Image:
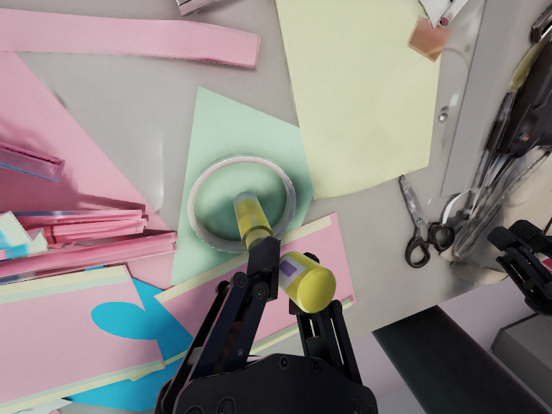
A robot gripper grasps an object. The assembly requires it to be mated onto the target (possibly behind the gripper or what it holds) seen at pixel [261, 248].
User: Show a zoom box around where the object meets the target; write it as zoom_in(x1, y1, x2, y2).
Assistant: zoom_in(210, 170, 360, 320)
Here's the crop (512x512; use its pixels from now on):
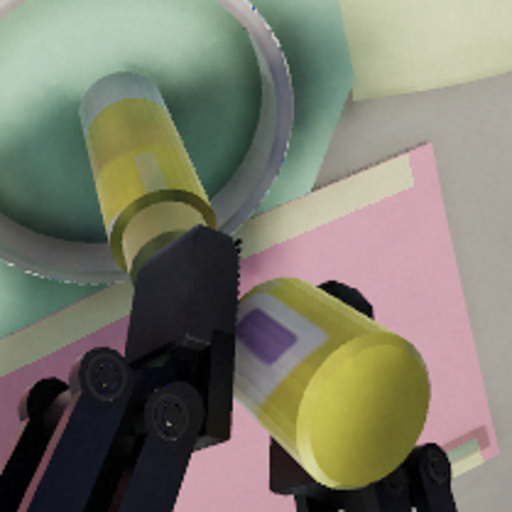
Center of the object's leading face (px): (276, 343)
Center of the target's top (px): (175, 267)
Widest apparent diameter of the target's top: 93 px
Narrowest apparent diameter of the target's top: 72 px
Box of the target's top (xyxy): [130, 229, 218, 304]
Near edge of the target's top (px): (160, 233)
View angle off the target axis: 39 deg
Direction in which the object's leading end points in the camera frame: [-0.44, -0.14, 0.89]
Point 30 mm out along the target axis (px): (217, 392)
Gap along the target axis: 25.5 mm
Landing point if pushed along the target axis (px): (232, 245)
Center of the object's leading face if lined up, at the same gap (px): (209, 370)
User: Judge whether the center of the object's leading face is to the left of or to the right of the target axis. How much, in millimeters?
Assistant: 11.0 mm right
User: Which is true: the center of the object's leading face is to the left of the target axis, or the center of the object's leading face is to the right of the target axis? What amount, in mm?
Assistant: 11.0 mm right
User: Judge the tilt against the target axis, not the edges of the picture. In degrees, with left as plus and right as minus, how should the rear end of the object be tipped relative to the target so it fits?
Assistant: +16°
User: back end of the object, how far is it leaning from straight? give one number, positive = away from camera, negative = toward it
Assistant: -14°
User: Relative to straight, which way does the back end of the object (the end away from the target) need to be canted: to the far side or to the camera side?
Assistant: Far side
